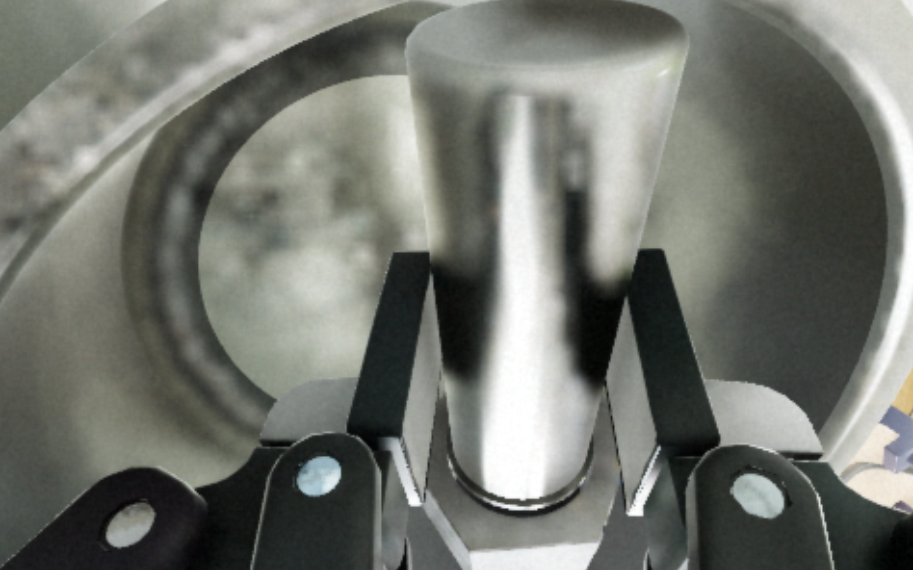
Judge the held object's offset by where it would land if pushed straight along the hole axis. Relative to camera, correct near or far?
Far
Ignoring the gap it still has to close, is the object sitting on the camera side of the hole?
Yes
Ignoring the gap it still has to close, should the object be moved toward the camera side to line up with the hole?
No
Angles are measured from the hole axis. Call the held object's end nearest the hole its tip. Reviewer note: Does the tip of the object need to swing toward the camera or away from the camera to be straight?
The tip needs to swing 6° away from the camera.
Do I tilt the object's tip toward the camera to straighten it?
No.
